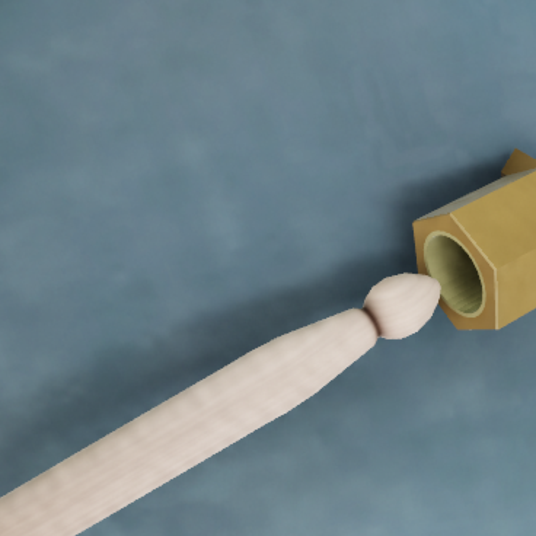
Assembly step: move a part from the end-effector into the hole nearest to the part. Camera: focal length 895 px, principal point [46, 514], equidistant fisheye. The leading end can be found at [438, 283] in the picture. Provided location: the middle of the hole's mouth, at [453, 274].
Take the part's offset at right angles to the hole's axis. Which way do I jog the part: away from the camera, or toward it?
toward
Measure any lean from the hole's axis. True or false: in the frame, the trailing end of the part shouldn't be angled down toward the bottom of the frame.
True
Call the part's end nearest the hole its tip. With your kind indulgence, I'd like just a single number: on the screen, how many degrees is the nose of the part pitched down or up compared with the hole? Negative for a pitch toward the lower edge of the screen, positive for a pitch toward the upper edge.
+2°
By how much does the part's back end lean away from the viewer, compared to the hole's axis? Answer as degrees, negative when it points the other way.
6
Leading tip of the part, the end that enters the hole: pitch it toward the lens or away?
Away
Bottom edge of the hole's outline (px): [474, 312]
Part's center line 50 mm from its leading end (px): [255, 391]
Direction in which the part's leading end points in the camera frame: [0.86, -0.51, -0.07]
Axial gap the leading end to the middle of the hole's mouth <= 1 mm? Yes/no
Yes
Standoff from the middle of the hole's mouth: 0.3 mm
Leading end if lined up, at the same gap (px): [453, 275]
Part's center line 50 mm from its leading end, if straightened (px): [256, 380]
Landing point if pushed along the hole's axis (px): [439, 282]
